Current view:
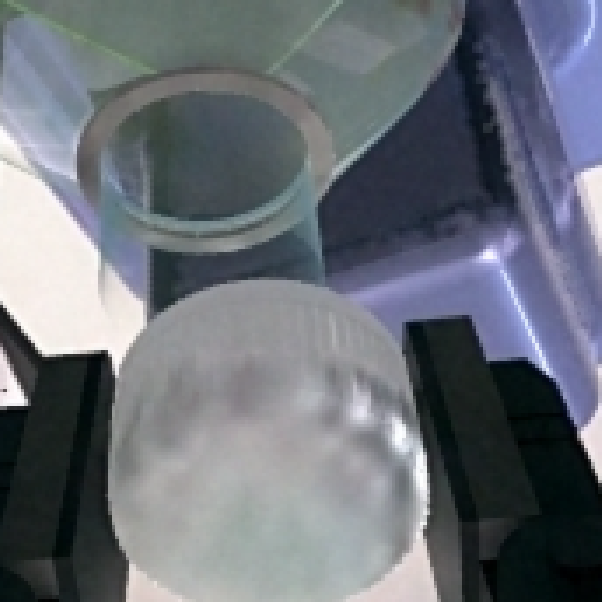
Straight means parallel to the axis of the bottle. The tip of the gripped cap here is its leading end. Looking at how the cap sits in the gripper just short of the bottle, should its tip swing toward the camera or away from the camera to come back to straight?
Its tip should swing 15.6° toward the camera.

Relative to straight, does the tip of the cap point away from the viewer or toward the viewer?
away

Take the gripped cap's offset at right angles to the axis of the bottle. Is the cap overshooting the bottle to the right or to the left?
right
